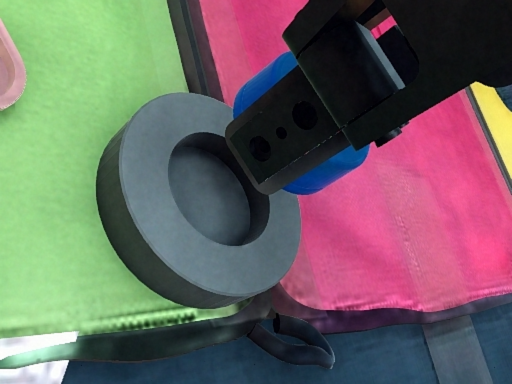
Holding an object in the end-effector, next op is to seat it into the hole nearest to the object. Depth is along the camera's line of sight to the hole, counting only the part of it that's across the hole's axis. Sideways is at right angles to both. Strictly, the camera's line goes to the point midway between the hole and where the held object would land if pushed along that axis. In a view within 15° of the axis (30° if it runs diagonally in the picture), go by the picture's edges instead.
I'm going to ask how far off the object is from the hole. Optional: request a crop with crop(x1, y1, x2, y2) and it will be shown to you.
crop(110, 30, 350, 270)
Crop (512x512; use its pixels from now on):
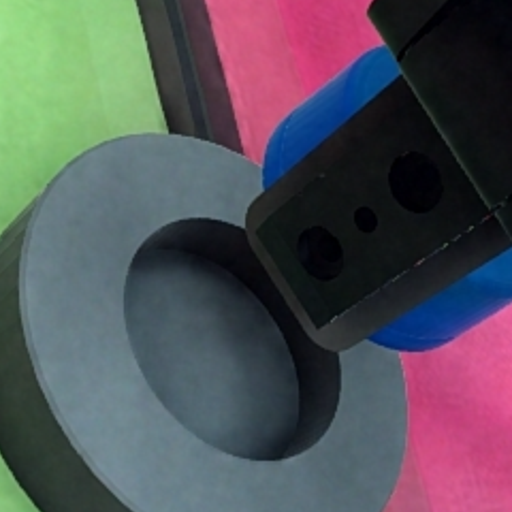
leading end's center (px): (368, 229)
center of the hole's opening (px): (239, 335)
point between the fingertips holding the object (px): (416, 211)
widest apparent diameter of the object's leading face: 276 px
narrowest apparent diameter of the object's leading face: 163 px
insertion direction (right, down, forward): [-0.63, 0.40, 0.67]
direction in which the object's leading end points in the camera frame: [-0.62, 0.40, 0.67]
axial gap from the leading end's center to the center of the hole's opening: 30.3 mm
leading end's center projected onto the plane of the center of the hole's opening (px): (246, 315)
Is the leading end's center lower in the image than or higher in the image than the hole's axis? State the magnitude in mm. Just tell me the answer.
2.0 mm higher
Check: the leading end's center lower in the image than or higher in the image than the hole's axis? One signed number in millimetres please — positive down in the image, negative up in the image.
-2.0
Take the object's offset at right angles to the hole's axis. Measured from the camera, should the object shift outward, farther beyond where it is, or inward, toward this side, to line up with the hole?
Inward
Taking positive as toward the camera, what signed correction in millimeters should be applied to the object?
+4.1 mm
